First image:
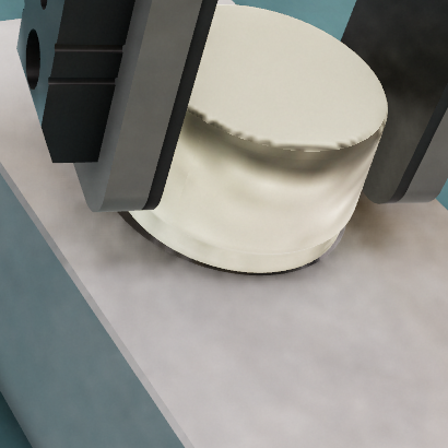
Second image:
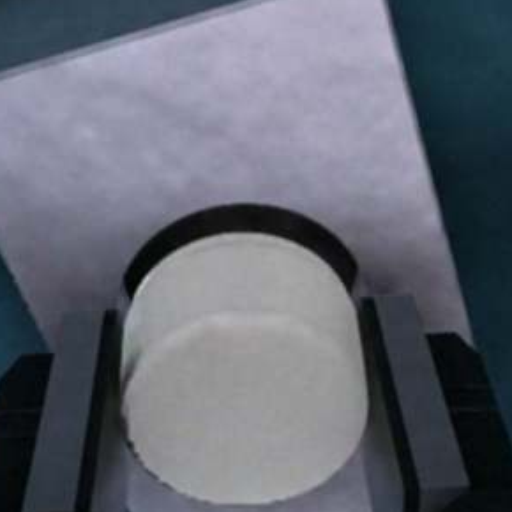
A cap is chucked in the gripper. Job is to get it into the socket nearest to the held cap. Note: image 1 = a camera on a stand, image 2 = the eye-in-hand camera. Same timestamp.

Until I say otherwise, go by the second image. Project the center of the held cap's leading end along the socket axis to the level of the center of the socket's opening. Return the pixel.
[241, 324]

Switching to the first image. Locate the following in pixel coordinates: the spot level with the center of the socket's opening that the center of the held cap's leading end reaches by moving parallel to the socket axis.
[227, 192]

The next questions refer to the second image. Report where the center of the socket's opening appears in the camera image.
[243, 311]

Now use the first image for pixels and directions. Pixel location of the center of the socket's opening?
[224, 181]

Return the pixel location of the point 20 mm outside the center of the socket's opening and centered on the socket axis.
[267, 55]

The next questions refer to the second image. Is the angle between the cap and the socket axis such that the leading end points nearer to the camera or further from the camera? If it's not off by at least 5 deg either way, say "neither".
neither

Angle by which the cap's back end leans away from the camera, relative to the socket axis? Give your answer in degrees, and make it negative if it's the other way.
0

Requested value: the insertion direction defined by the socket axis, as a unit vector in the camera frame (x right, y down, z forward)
[-0.09, -0.50, 0.86]

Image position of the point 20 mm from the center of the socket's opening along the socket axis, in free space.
[248, 408]

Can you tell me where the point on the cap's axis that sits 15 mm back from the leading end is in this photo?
[244, 398]

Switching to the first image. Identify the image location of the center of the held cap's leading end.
[228, 189]

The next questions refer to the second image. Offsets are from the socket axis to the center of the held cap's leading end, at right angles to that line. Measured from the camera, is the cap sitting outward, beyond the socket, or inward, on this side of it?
Outward

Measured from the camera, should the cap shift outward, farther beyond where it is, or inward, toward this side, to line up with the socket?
Inward

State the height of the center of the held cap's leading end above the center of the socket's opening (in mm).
1 mm

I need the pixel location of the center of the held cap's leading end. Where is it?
[241, 326]
